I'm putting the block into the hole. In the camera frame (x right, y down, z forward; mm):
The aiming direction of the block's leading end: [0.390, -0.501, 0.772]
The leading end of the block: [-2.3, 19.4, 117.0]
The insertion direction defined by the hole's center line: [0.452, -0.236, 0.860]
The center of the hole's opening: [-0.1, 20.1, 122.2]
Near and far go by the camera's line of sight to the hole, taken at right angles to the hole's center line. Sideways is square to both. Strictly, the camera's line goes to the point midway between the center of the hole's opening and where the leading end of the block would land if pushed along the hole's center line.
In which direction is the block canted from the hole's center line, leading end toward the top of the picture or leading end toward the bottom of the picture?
Up
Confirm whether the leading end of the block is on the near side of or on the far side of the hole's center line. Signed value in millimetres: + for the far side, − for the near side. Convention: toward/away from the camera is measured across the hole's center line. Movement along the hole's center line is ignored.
-1.6
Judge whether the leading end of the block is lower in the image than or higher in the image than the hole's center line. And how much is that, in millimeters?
Higher, 1.3 mm
